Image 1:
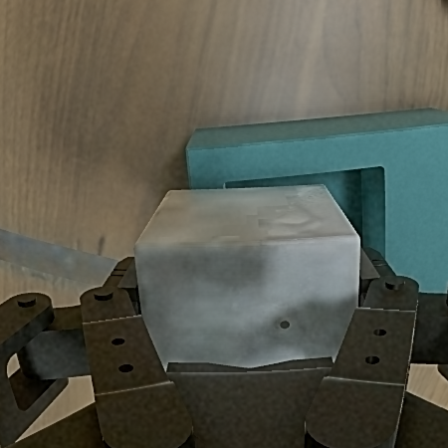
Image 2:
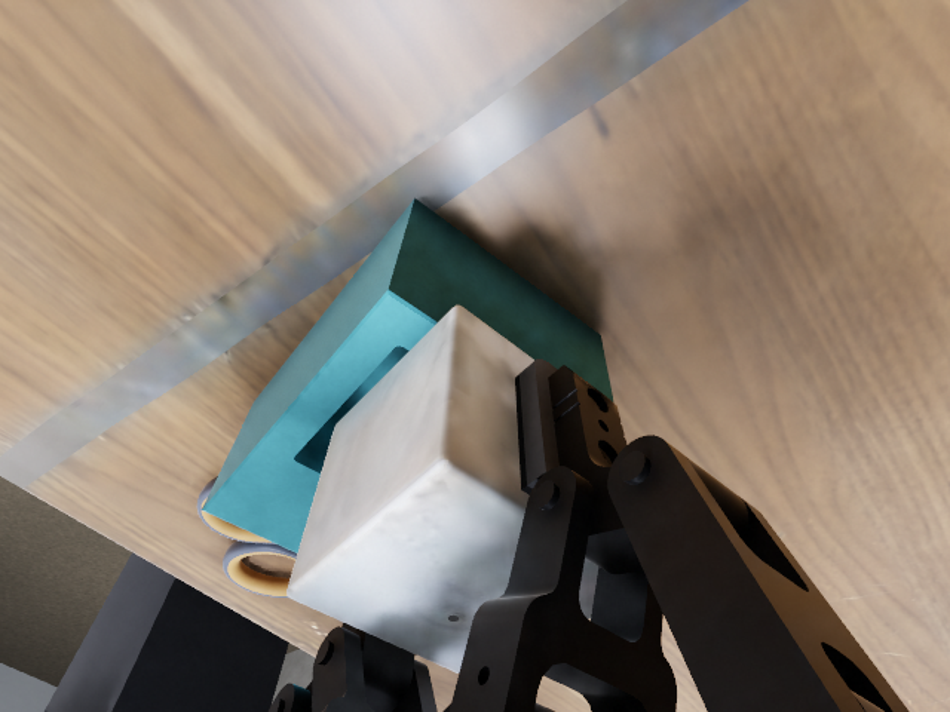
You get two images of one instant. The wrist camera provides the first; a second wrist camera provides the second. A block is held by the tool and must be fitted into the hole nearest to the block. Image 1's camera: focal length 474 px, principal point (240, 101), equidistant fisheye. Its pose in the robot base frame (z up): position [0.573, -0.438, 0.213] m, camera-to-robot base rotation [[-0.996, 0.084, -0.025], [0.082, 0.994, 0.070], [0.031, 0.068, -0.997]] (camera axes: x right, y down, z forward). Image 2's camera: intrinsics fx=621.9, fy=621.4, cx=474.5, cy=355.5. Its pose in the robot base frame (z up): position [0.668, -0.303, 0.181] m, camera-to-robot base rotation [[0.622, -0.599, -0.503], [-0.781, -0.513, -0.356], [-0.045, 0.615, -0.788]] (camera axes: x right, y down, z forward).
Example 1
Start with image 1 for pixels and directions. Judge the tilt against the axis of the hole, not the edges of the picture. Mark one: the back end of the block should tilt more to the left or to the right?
right
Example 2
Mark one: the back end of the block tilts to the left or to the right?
left
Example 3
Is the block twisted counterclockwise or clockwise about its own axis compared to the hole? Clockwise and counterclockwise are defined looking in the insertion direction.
Clockwise
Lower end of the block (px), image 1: (249, 260)
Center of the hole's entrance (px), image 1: (309, 251)
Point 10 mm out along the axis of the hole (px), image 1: (314, 261)
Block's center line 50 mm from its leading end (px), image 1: (250, 334)
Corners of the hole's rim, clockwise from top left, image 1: (222, 182), (384, 165), (384, 307), (236, 326)
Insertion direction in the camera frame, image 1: [-0.03, -0.07, 1.00]
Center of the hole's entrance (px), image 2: (423, 453)
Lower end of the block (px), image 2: (469, 419)
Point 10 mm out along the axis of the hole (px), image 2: (420, 479)
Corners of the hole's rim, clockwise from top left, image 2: (398, 343), (562, 447), (443, 537), (291, 459)
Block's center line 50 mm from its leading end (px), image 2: (463, 579)
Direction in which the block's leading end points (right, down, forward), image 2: [0.02, -0.59, 0.81]
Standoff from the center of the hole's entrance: 2.6 mm
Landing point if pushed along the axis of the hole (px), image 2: (470, 412)
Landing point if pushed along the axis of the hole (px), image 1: (248, 257)
